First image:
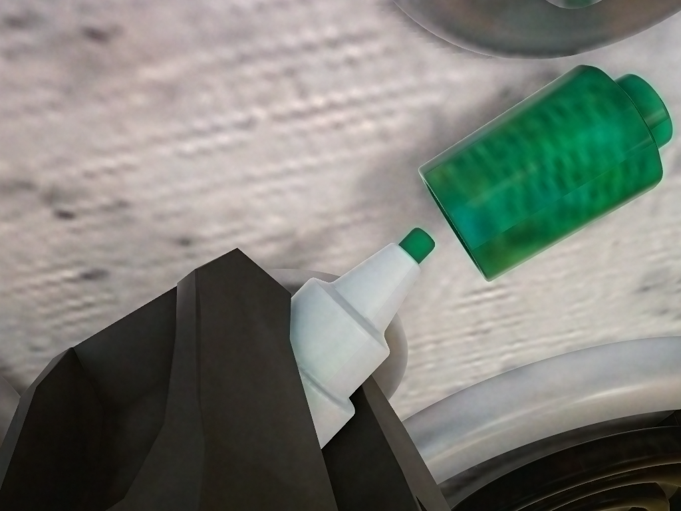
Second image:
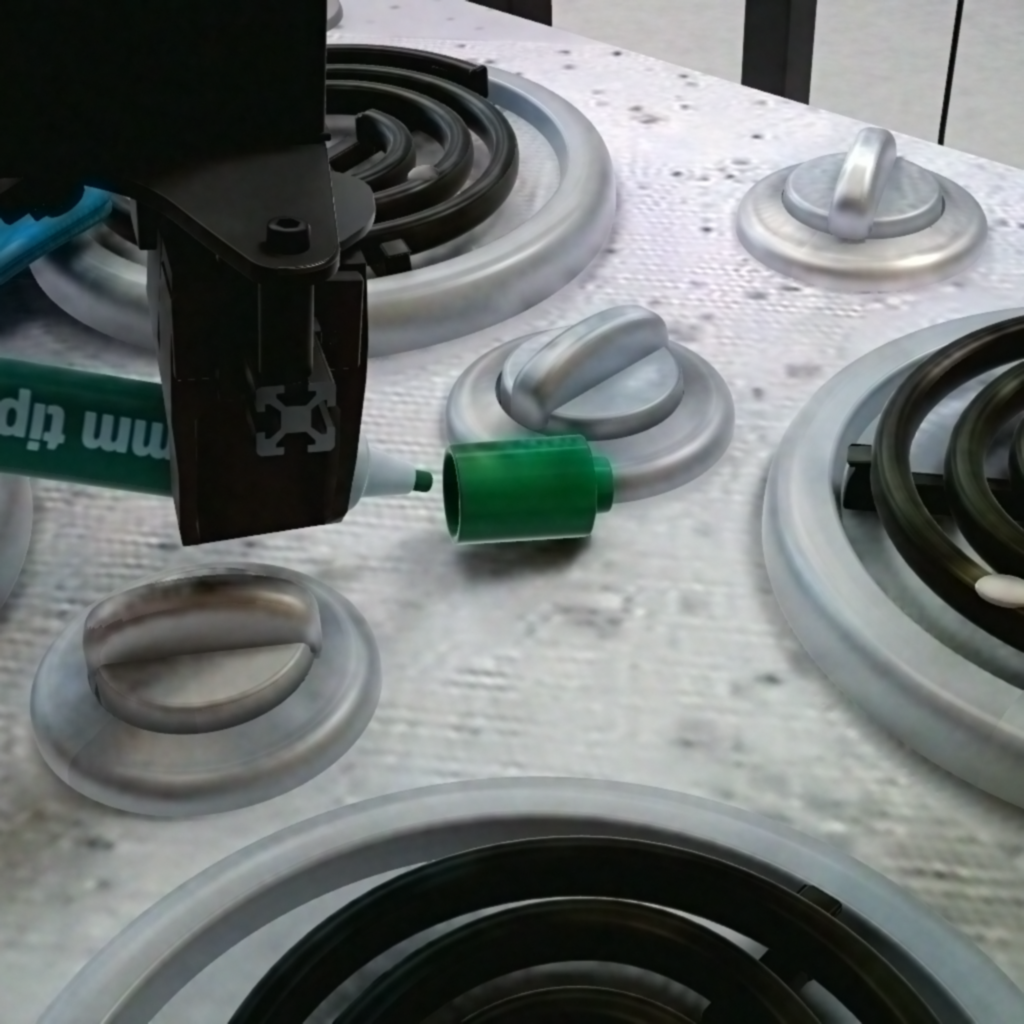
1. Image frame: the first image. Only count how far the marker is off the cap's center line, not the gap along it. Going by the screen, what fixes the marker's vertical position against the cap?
Bring it lower
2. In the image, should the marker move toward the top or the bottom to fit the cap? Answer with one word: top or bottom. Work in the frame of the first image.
bottom
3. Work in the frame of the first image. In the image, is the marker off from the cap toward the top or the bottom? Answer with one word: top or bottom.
top
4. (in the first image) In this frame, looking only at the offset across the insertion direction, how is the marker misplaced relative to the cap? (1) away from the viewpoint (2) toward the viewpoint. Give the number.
2
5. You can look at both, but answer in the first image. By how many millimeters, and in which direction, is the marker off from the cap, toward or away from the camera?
2 mm toward the camera
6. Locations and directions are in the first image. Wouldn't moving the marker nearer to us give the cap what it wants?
No
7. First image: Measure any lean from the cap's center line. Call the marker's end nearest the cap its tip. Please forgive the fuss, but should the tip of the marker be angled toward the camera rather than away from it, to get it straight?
Yes
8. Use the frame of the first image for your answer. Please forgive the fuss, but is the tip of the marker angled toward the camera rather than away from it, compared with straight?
No
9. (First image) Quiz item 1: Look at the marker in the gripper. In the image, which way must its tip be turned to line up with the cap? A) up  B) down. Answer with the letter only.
B
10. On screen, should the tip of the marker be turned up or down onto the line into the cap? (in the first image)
down
